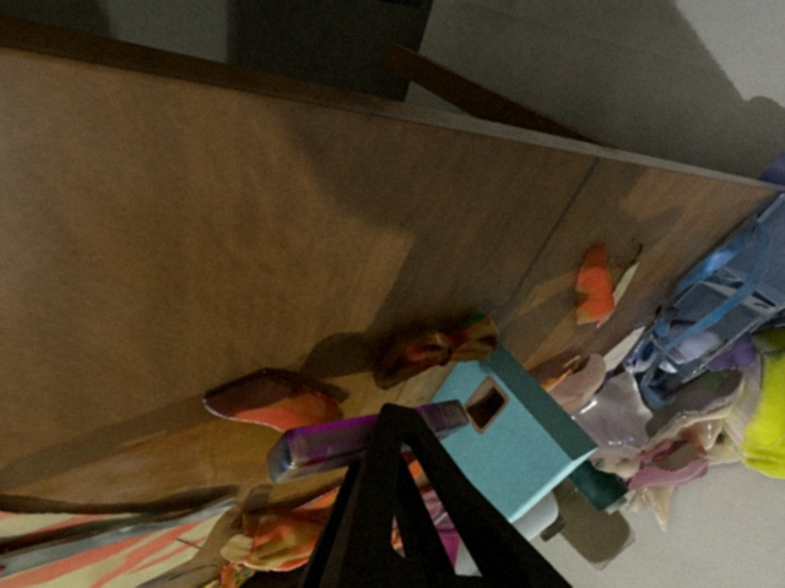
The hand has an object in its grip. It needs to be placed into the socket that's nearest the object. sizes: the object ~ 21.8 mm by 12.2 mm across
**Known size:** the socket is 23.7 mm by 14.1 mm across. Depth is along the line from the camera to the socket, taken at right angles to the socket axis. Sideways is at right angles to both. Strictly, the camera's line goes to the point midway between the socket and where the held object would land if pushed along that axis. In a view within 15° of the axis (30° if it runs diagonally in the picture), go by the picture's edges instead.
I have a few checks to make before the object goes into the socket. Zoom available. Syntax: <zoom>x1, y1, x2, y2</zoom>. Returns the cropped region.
<zoom>320, 290, 590, 560</zoom>
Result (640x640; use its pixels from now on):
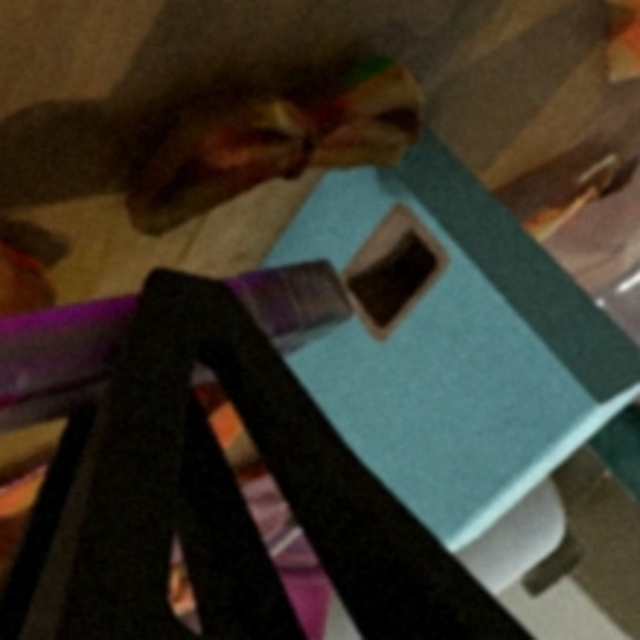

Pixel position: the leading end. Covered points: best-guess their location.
(312, 308)

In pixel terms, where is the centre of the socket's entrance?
(389, 272)

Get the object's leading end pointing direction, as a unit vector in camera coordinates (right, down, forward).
[0.78, 0.06, 0.62]

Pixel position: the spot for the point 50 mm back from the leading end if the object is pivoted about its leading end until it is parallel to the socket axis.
(101, 366)

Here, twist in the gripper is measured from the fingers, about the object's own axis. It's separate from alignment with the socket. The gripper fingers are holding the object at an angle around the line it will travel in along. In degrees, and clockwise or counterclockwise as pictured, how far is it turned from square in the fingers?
11 degrees, clockwise

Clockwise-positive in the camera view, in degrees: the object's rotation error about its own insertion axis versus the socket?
13°

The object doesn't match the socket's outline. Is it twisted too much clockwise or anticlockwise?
clockwise

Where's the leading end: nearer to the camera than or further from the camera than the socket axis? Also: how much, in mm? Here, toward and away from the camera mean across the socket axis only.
nearer, 2.8 mm

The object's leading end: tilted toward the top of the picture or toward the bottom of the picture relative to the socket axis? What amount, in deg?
down, 2°

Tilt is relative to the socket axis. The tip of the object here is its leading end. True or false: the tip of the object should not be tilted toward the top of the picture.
False

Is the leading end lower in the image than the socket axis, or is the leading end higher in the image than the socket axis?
lower

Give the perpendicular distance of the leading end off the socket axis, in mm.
3.9 mm
